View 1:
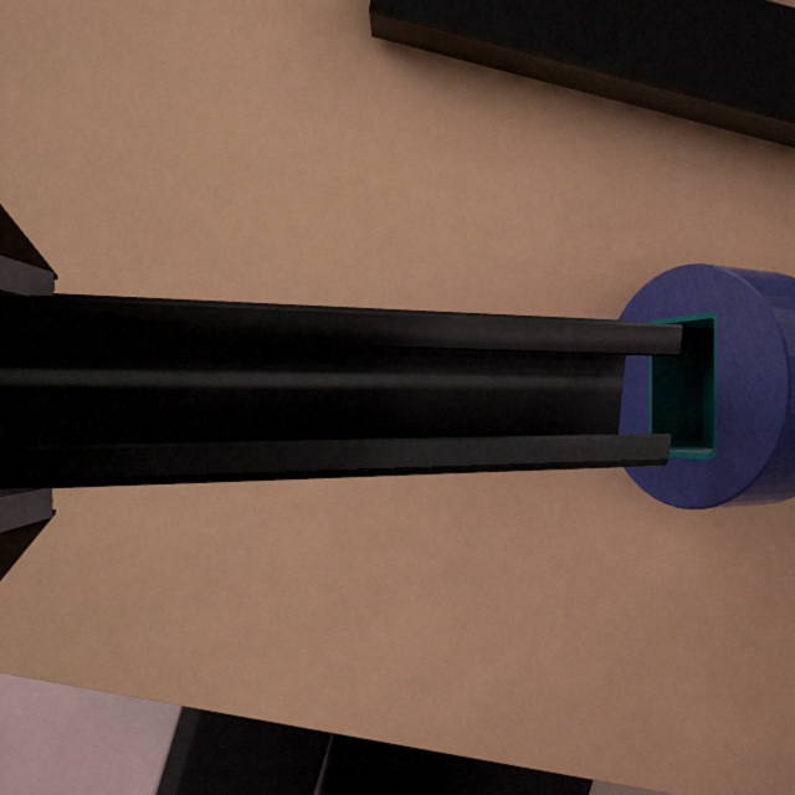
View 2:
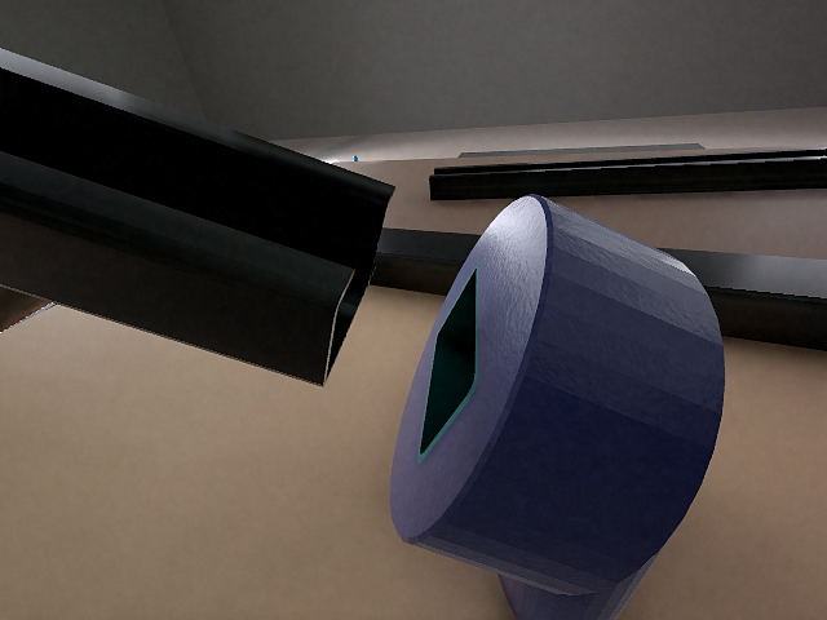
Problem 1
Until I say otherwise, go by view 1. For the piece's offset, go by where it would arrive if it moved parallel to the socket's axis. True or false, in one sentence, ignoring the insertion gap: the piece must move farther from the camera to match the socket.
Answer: True, it must move farther from the camera.
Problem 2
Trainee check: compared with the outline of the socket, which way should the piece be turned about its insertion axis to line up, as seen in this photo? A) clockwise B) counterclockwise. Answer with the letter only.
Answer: B
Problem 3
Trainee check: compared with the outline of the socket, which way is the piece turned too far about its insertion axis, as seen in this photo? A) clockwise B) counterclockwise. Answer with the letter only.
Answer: A
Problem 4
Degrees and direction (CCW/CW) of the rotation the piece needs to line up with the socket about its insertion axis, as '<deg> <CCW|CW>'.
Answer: 9 CCW
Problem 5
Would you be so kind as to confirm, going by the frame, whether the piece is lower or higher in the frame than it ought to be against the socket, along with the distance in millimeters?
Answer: Lower, 2 mm
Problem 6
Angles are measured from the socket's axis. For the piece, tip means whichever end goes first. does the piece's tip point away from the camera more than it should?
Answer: no
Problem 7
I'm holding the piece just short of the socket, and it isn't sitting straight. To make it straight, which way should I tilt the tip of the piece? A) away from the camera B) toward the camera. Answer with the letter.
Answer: A
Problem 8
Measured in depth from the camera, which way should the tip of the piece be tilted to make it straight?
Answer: Away from the camera
